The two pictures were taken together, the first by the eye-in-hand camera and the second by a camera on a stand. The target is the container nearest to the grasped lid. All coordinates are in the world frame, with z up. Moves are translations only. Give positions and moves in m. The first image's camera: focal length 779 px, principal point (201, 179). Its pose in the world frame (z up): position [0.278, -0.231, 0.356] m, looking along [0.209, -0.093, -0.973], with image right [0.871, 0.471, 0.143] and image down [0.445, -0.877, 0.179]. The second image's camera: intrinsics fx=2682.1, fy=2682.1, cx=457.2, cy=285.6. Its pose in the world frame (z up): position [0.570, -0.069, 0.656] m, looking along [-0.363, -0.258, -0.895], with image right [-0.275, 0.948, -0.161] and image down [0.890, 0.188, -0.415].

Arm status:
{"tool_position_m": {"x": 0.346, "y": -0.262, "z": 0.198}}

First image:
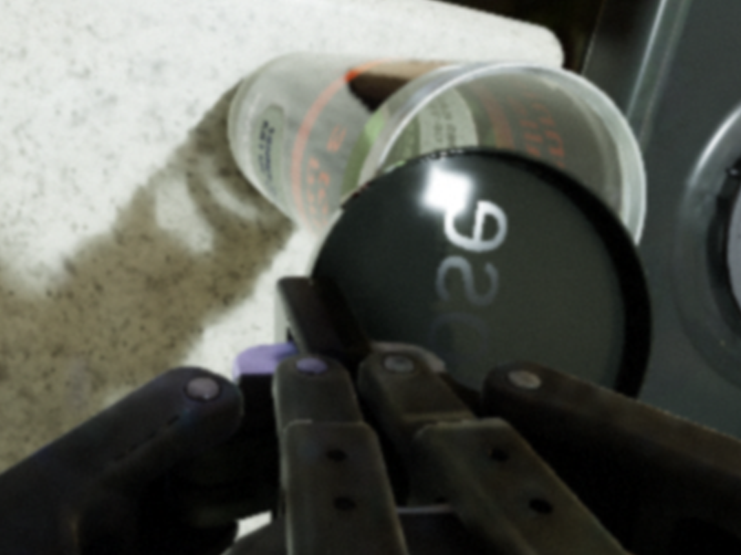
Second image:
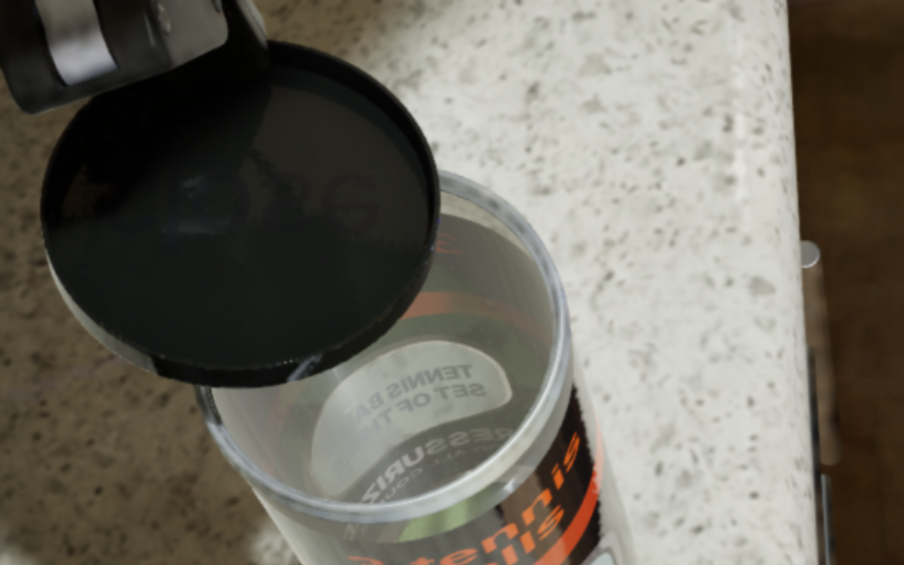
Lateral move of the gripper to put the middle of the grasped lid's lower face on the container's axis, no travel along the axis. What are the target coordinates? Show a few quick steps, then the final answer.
Now at {"x": 0.346, "y": -0.262, "z": 0.198}
Move by {"x": 0.009, "y": 0.026, "z": 0.000}
x: 0.346 + 0.009 = 0.355
y: -0.262 + 0.026 = -0.236
z: 0.198 + 0.000 = 0.198
Final answer: {"x": 0.355, "y": -0.236, "z": 0.198}
